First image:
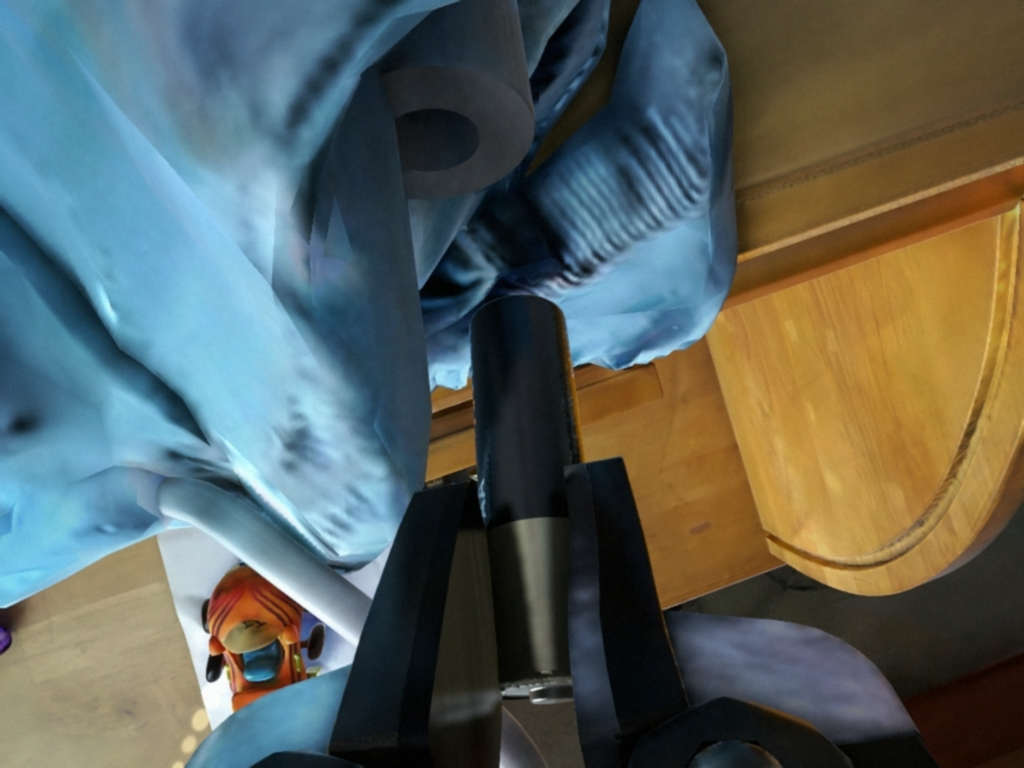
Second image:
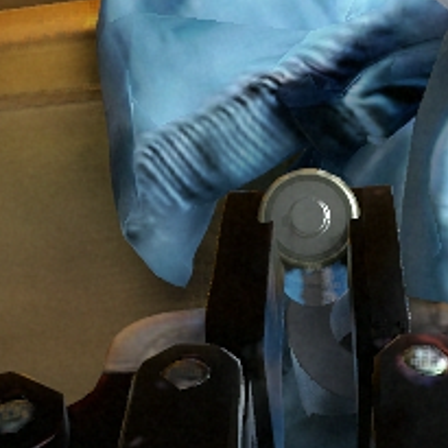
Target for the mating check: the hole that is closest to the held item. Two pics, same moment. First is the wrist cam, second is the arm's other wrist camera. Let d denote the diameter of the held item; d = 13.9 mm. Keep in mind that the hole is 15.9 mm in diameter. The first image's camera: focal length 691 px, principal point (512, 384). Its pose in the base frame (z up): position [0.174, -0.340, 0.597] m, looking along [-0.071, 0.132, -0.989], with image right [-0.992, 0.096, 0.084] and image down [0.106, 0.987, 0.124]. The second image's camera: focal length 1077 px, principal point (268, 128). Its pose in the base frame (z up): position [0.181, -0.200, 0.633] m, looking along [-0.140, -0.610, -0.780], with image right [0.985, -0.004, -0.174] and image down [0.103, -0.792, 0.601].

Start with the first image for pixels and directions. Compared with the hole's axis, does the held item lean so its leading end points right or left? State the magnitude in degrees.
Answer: 2 deg right
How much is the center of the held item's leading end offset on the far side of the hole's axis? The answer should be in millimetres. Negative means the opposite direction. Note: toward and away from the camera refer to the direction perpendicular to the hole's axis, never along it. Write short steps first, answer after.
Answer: The first image: leading end at (517, 320), hole at (430, 142)
The second image: leading end at (314, 267), hole at (369, 319)
Let g be the gap along the axis, d the offset away from the first image's camera, and s the offset to the right in the first image
s ≈ 9.8 mm
In the first image it looks 25.0 mm out along the axis: 0.81 g + 0.59 d - 0.03 s = 25.0
In the second image it looks 8.8 mm out along the axis: 0.32 g + 0.95 d + 0.05 s = 8.8
Solving: g = 32.9 mm, d = -2.3 mm
Answer: -2.3
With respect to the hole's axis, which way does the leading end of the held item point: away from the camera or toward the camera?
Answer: away
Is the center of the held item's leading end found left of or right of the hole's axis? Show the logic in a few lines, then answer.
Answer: Leading end at (517, 320), hole at (430, 142)
Gap along the axis ≈ 33.0 mm
Pushed straight in, it lands at (491, 126)
Its miss has a component of 61.8 px right
Scale that way ≈ 6.31 px/mm
Offset = 61.8 / 6.31 = 9.8 mm
Answer: right
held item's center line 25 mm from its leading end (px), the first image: (532, 483)
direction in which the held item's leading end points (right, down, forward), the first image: [-0.08, -0.86, 0.50]
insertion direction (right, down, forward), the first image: [-0.12, -0.95, 0.28]
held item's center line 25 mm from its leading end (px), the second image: (311, 245)
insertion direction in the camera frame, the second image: [0.07, 0.48, 0.88]
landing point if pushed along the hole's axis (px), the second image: (320, 326)
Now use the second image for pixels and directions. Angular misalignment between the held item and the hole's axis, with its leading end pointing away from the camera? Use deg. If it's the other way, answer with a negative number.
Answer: 14
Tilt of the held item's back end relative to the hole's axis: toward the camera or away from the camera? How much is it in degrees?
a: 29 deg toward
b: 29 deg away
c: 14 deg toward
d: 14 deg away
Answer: c
